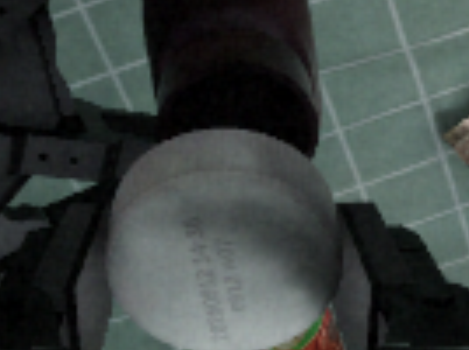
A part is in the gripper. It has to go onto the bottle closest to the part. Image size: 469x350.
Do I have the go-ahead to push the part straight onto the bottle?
No. Shift the part 3 mm to the right and 3 mm toward the viewer. Then slide it straight on.
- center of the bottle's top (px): [237, 135]
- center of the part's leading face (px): [224, 222]
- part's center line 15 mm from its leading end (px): [223, 274]
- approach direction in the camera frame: [-0.05, -0.32, 0.95]
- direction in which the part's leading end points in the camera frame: [-0.03, -0.33, 0.94]
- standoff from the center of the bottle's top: 27 mm
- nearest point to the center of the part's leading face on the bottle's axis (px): [242, 207]
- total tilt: 1°
